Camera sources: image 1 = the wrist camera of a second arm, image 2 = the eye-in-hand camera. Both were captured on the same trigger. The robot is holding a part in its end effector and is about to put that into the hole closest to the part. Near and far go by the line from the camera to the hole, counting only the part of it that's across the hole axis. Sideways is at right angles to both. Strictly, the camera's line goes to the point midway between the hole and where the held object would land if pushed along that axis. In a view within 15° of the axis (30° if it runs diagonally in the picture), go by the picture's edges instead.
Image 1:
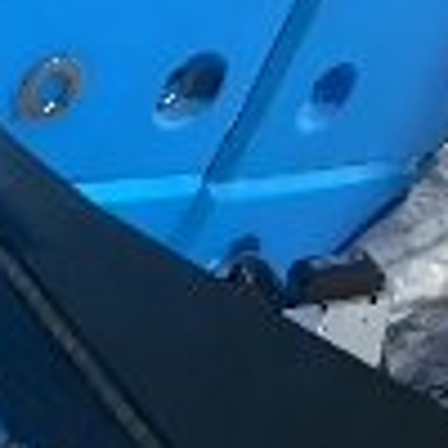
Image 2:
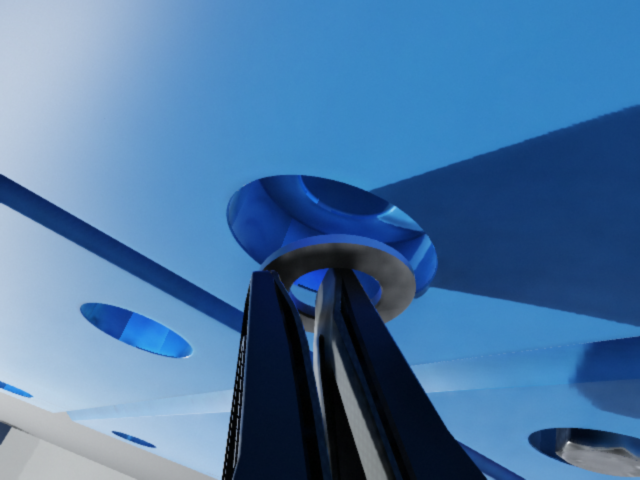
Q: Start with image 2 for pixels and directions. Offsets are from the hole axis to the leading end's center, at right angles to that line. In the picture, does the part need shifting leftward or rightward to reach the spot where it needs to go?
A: It needs shifting leftward.
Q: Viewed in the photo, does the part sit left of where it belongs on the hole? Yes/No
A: No
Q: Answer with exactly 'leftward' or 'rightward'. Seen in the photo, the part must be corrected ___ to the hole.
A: leftward
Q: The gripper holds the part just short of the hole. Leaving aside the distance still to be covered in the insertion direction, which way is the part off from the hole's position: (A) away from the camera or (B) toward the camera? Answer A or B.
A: A
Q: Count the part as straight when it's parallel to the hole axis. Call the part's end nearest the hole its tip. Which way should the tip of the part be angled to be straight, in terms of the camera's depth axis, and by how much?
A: Toward the camera, 10°
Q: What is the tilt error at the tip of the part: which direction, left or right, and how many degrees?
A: Left, 15°
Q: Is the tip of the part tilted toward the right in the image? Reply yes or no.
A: no
